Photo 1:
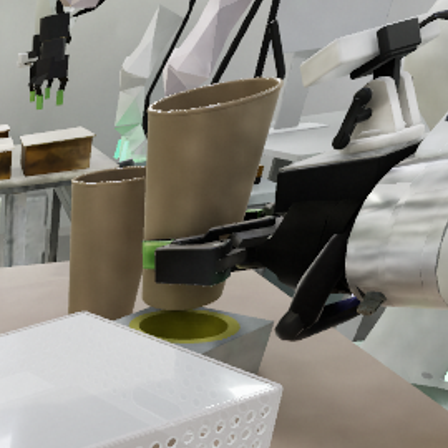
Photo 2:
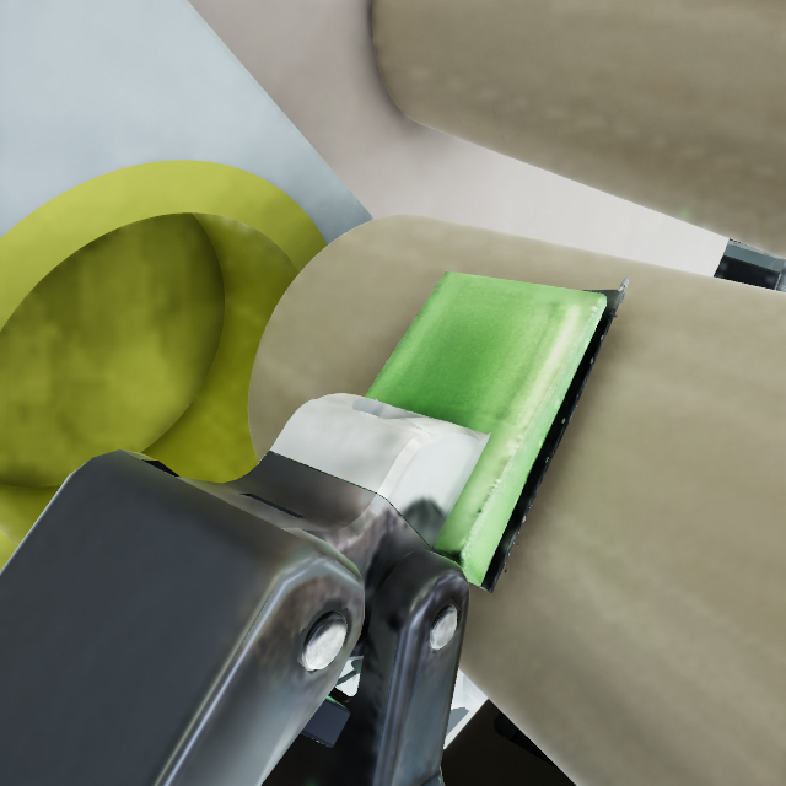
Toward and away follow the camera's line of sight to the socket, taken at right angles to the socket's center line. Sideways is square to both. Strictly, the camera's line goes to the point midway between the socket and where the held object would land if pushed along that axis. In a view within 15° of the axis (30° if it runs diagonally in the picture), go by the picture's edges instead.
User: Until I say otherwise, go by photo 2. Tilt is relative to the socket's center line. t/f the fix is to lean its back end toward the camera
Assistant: false

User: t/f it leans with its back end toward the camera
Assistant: true

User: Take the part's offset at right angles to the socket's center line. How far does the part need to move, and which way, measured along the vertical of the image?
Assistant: 26.9 mm toward the bottom

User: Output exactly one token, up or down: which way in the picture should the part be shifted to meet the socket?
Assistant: down

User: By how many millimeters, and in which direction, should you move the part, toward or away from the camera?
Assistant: 30.7 mm toward the camera

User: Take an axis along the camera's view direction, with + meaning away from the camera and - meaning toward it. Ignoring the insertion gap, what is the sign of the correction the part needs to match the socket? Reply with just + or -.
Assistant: -

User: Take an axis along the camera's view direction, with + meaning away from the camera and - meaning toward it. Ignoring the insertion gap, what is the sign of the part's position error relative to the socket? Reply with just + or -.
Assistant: +
